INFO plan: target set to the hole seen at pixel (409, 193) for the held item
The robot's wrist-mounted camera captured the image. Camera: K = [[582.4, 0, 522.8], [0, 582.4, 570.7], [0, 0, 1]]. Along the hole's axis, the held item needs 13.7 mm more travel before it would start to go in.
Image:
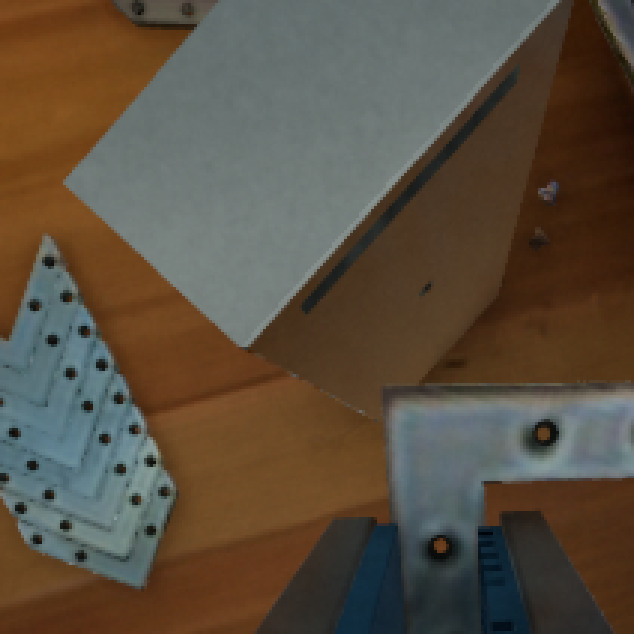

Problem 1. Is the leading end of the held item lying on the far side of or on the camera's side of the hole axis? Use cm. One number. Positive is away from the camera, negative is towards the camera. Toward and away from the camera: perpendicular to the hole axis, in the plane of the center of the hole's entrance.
-0.51
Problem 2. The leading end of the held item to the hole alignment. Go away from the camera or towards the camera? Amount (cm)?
away, 0.51 cm
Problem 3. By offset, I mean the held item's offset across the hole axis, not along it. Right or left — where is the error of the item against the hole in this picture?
Left
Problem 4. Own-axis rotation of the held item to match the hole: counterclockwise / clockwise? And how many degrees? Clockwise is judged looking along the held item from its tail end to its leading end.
0°
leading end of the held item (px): [380, 386]
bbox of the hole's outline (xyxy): [299, 61, 520, 314]
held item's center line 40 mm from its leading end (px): [592, 584]
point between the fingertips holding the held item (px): [443, 591]
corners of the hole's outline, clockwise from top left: [520, 61], [517, 82], [306, 314], [299, 307]
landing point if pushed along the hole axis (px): [297, 306]
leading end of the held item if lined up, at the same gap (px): [486, 275]
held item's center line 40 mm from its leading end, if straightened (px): [590, 587]
